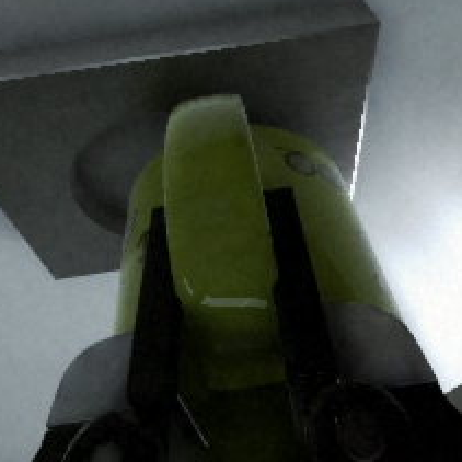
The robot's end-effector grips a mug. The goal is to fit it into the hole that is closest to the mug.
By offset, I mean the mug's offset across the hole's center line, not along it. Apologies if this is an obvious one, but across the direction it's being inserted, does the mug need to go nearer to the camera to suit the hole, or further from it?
further
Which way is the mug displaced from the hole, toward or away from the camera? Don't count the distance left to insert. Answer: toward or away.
toward
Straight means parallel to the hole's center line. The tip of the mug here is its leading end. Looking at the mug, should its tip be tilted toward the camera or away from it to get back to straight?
toward
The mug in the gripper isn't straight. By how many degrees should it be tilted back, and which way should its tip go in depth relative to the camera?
3°, tip toward the camera
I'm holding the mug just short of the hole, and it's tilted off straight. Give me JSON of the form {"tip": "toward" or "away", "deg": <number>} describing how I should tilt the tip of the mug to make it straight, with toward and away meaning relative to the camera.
{"tip": "toward", "deg": 3}
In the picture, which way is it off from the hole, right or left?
right
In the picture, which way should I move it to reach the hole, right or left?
left
